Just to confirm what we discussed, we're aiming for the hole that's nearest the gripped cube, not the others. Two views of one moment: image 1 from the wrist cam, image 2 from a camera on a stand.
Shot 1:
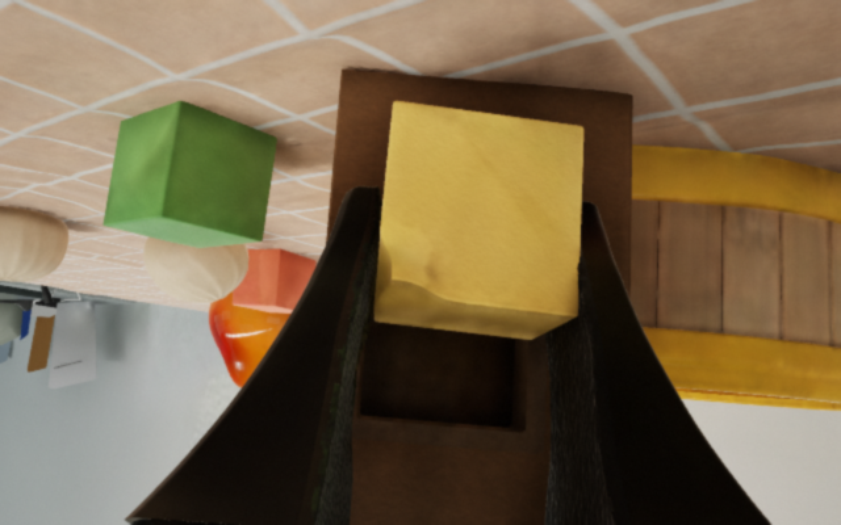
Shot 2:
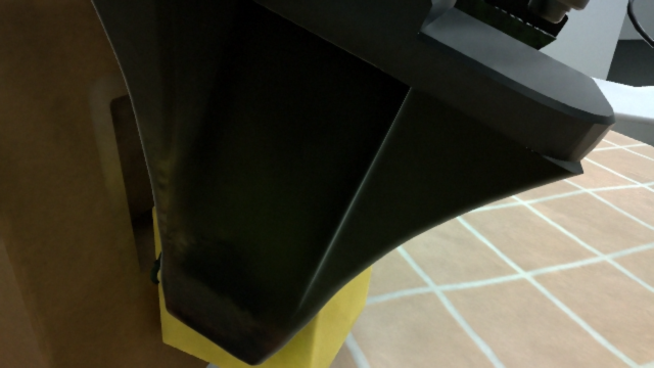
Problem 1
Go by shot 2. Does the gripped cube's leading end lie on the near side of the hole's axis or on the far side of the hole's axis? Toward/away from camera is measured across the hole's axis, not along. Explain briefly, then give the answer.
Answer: Leading end at (208, 241), hole at (187, 161)
Gap along the axis ≈ 4.6 mm
Pushed straight in, it lands at (192, 236)
Its miss has a component of 24.5 px to the far side
Scale that way ≈ 2.57 px/mm
Offset = 24.5 / 2.57 = 9.5 mm
=> far side
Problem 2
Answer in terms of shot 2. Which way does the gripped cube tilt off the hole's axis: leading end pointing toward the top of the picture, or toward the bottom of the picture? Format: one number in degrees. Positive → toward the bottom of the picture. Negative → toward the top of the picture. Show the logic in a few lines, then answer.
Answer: Leading end at (208, 241)
30 mm back along its center line: (326, 285)
If it were straight, that would be at (328, 274)
The difference has a component of 10.8 px toward the bottom of the picture
At about 4.81 px/mm, that's 10.8 / 4.81 = 2.2 mm
Its back end leans asin(2.2 / 30) = 4° that way, so its leading end points toward the top of the picture
=> -4
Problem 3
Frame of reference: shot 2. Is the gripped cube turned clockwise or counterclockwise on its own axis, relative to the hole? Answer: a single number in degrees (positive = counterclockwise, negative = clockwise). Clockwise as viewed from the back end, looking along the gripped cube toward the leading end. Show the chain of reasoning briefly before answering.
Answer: Across its leading end, its midline runs from (207, 173) to (209, 299)
Matched to the hole, that would run from (206, 174) to (210, 298)
So it's rolled about 1° clockwise
=> -1
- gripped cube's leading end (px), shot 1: (459, 253)
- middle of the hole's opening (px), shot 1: (446, 340)
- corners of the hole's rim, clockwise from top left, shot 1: (369, 250), (531, 262), (525, 432), (356, 421)
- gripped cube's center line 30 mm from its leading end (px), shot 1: (482, 211)
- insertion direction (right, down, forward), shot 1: [-0.04, 0.17, 0.98]
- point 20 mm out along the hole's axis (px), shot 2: (268, 179)
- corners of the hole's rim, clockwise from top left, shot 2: (108, 101), (227, 59), (237, 199), (141, 277)
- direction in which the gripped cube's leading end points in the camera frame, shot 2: [-0.91, -0.27, 0.32]
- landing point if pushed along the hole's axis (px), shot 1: (457, 257)
